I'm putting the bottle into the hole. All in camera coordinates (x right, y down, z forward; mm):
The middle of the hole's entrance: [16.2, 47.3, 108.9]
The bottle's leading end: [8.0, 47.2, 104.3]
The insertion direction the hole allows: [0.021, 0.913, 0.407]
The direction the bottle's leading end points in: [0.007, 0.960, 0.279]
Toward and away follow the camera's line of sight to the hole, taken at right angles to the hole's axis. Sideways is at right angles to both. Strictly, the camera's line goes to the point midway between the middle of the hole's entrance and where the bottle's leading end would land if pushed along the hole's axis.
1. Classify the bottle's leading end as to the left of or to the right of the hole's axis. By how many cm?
0.76 cm left

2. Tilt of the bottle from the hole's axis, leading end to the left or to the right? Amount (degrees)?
0°

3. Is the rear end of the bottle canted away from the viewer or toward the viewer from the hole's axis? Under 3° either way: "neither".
Away

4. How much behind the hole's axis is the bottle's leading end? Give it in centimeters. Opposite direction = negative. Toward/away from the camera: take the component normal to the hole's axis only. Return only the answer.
-0.52
